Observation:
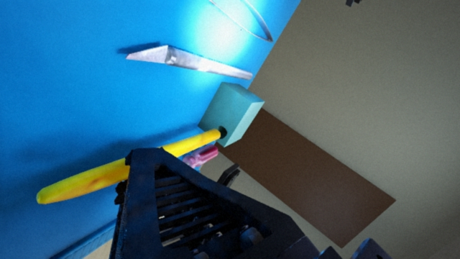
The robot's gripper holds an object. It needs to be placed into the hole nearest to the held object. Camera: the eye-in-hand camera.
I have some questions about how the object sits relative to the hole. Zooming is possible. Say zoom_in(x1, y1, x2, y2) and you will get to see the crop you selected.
zoom_in(170, 70, 270, 170)
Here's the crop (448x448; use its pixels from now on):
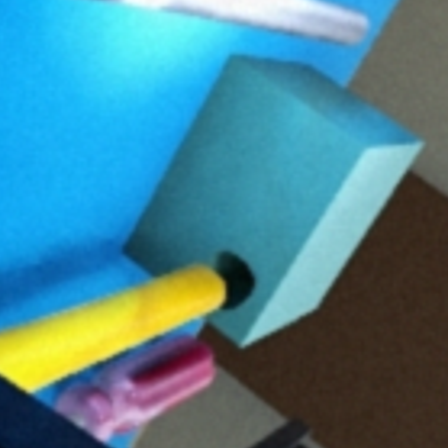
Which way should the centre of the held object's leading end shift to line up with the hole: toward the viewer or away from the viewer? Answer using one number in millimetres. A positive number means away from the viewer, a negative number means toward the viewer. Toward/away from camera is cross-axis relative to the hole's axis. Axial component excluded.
0.2
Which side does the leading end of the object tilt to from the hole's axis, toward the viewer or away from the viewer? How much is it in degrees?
10.3° toward
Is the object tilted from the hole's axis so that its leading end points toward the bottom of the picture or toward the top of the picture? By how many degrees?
1.0° up
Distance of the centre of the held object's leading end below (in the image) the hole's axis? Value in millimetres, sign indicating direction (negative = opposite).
-0.2
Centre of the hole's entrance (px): (226, 280)
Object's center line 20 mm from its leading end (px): (138, 312)
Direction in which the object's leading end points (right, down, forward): [0.54, -0.21, 0.82]
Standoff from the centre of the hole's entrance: 6.4 mm
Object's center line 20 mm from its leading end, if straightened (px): (154, 304)
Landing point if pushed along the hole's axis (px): (226, 278)
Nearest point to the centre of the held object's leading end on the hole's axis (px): (210, 286)
